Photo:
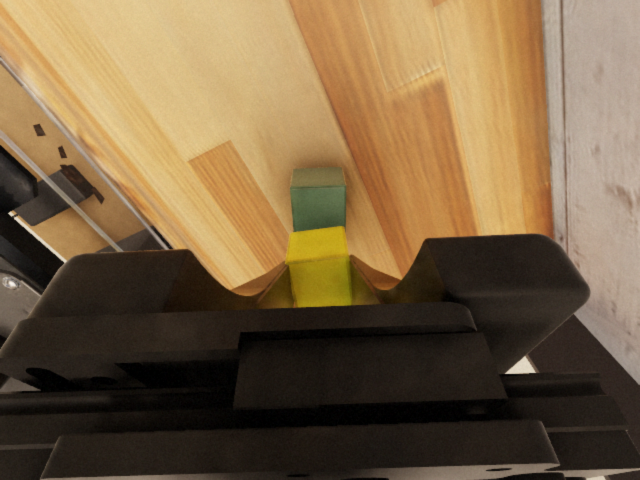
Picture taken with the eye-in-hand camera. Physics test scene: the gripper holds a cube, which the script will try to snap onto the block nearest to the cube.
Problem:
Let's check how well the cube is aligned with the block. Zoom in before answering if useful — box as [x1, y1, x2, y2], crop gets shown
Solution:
[220, 150, 400, 330]
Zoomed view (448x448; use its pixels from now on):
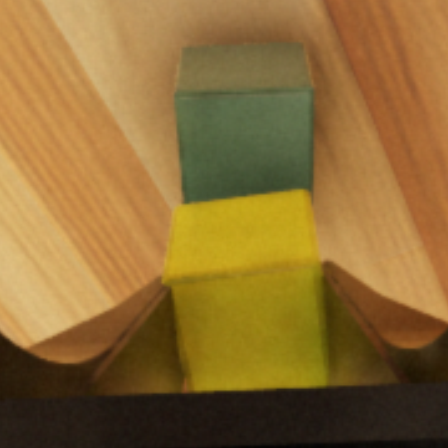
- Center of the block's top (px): (248, 212)
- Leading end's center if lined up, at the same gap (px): (249, 249)

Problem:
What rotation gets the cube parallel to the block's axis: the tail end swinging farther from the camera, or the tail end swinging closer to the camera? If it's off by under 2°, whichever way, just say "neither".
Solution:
Farther

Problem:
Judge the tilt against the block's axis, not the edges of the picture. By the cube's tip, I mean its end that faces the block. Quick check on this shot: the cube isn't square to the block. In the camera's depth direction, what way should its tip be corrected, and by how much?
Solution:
Toward the camera, 4°
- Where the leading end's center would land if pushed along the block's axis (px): (249, 218)
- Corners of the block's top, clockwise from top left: (172, 92), (316, 88), (311, 312), (192, 316)
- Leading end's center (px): (250, 255)

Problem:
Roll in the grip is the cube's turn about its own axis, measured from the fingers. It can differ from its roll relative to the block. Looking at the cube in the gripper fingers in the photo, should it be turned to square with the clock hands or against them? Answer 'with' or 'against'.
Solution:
with

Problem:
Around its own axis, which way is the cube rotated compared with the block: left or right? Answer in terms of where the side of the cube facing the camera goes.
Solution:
Left

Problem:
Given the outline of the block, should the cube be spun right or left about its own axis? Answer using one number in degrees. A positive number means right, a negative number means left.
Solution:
6
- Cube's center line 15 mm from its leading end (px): (251, 294)

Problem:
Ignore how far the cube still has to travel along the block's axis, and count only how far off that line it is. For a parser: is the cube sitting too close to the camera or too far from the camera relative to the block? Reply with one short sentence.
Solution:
It is too far from the camera.

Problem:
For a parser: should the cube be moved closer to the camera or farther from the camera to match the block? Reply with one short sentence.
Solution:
It should be moved closer to the camera.
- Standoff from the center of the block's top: 14.8 mm
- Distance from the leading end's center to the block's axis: 1.6 mm
